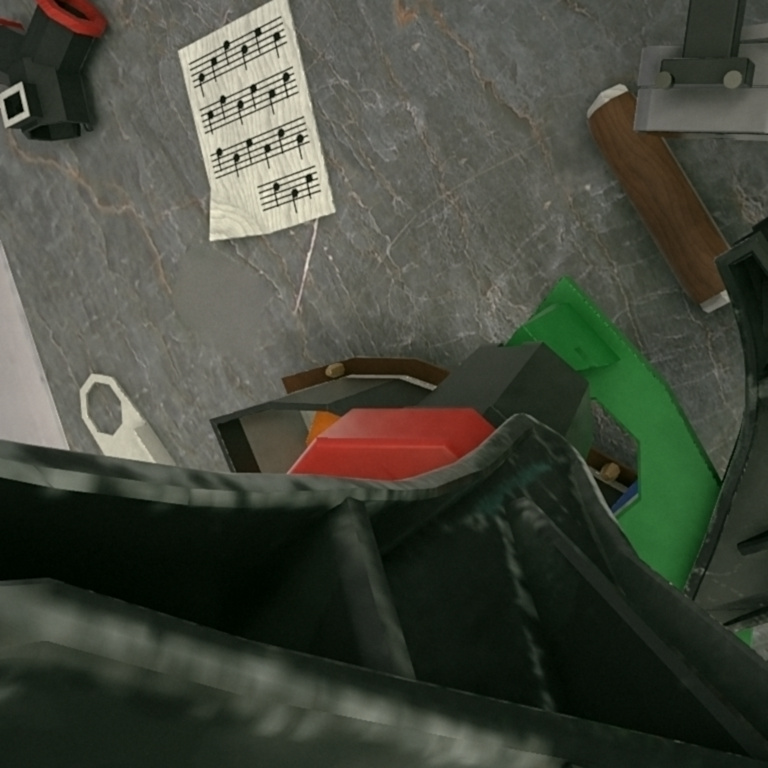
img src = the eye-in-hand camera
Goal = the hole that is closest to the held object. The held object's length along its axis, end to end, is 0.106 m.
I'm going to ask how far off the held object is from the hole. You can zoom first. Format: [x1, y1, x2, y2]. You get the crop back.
[308, 140, 768, 600]
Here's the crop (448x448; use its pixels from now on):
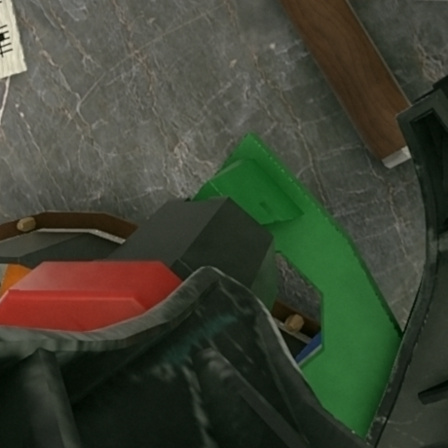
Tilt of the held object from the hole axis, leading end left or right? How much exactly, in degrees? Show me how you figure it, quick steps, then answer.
Leading end at (207, 261)
10 mm back along its center line: (199, 271)
If it were straight, that would be at (193, 268)
The difference has a component of 6.0 px right
At about 3.29 px/mm, that's 6.0 / 3.29 = 1.8 mm
Its back end leans asin(1.8 / 10) = 10° that way, so its leading end points left
So: Left, 10 deg
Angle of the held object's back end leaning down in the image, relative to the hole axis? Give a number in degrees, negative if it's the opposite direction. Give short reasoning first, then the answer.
Leading end at (207, 261)
10 mm back along its center line: (199, 271)
If it were straight, that would be at (193, 268)
The difference has a component of 2.4 px down in the image
At about 3.37 px/mm, that's 2.4 / 3.37 = 0.7 mm
Its back end leans asin(0.7 / 10) = 4° that way, so its leading end points up in the image
So: +4
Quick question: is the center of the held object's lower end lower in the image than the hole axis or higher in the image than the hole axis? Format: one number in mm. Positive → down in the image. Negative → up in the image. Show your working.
Leading end at (207, 261), hole at (254, 316)
Gap along the axis ≈ 38.7 mm
Pushed straight in, it lands at (250, 236)
Its miss has a component of 79.0 px up in the image
Scale that way ≈ 2.82 px/mm
Offset = 79.0 / 2.82 = 28.0 mm
So: -28.0
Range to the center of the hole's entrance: 27.7 cm
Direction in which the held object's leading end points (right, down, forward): [0.36, -0.28, 0.89]
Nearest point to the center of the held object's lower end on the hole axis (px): (212, 351)
